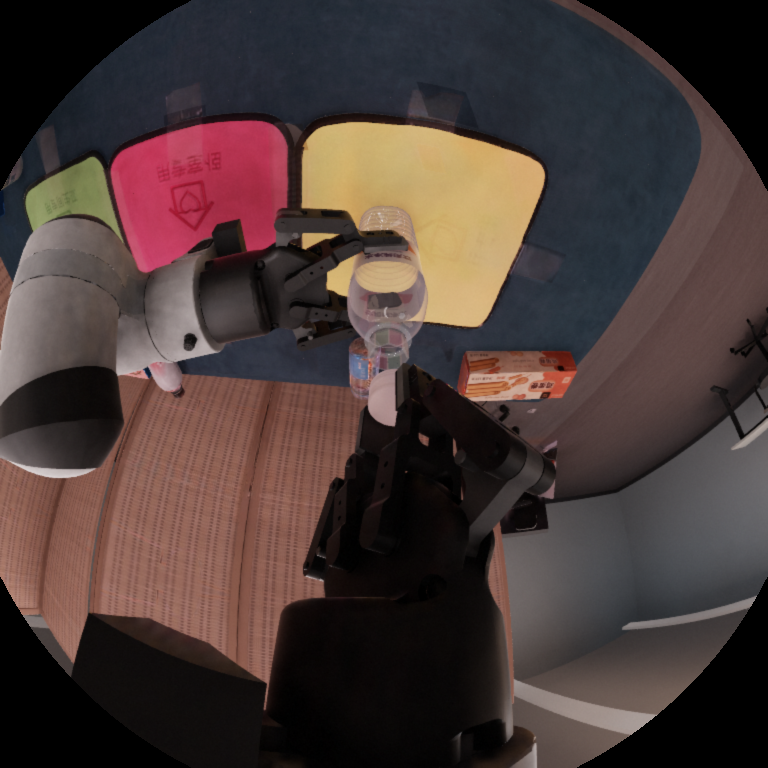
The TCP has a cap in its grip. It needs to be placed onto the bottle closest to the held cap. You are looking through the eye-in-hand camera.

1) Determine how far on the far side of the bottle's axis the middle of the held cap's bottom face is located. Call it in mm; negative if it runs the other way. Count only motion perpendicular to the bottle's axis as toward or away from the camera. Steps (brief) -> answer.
Leading end at [394, 390], bottle at [388, 357]
Gap along the axis ≈ 18.2 mm
Pushed straight on, it lands at [394, 368]
Its miss has a component of 10.5 px away from the camera
Scale that way ≈ 1.02 px/mm
Offset = 10.5 / 1.02 = 10.3 mm
Answer: 10.3
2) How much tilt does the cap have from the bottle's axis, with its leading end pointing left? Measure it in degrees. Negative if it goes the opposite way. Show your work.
Leading end at [394, 390]
10 mm back along its center line: [394, 400]
If it were straight, that would be at [395, 403]
The difference has a component of 0.4 px left
At about 1.66 px/mm, that's 0.4 / 1.66 = 0.2 mm
Its back end leans asin(0.2 / 10) = 1° that way, so its leading end points right
Answer: -1
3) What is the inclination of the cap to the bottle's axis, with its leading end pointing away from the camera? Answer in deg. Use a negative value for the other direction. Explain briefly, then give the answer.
If it were straight, the cap would be seen about 53° from end-on
It's seen about 37° from end-on
Its back end leans 53 - 37 = 16° toward the camera, so its leading end points away from the camera
Answer: 16
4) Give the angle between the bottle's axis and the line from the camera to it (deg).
47°
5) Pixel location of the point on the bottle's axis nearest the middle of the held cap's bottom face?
[388, 380]
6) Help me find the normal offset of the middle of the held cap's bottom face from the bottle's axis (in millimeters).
10.9 mm
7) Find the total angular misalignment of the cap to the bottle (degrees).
16°
